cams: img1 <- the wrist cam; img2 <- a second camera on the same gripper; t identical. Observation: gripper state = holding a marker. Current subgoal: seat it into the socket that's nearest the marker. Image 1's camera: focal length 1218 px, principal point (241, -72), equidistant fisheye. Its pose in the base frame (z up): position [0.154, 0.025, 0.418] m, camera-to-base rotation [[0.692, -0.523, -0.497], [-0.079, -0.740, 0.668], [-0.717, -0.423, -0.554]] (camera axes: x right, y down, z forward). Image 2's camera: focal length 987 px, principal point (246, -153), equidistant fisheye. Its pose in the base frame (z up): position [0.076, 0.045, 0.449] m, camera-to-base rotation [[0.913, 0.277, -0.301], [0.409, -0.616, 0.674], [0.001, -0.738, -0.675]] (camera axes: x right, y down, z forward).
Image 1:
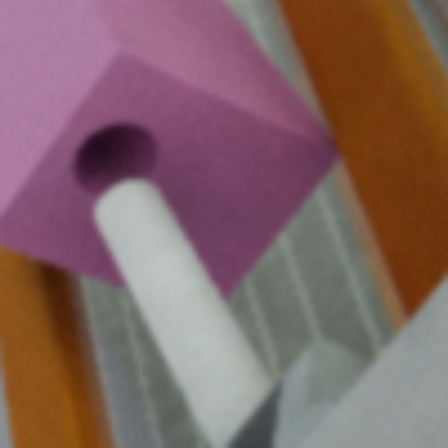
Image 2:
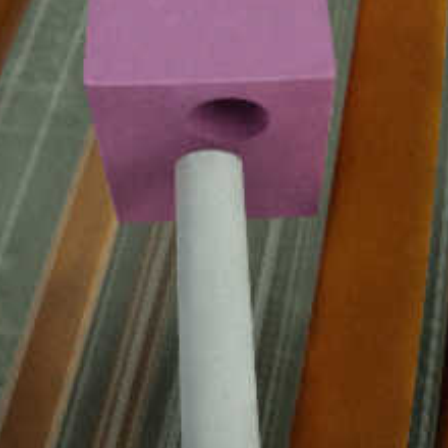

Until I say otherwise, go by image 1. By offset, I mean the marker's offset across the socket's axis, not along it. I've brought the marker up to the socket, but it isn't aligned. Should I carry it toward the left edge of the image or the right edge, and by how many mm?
The right edge, 1.6 mm
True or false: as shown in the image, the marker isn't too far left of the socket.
False
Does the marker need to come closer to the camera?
Yes.
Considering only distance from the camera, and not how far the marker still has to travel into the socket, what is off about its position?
It is too far from the camera
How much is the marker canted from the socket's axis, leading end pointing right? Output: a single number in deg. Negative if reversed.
-1
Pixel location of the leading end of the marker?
(128, 208)
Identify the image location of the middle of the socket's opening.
(116, 160)
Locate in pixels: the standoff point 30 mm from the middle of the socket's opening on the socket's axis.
(192, 301)
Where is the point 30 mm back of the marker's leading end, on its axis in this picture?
(210, 357)
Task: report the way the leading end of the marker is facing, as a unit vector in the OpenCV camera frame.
[-0.39, -0.42, 0.82]
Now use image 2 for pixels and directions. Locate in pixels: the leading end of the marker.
(208, 166)
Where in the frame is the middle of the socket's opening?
(227, 120)
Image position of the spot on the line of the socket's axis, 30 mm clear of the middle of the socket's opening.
(235, 311)
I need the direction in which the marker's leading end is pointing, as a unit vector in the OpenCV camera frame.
[-0.05, -0.68, 0.73]
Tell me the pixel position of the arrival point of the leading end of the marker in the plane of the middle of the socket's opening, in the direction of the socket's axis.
(207, 126)
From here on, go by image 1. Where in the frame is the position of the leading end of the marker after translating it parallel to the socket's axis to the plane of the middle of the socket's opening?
(113, 179)
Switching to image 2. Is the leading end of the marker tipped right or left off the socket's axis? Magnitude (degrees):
0°
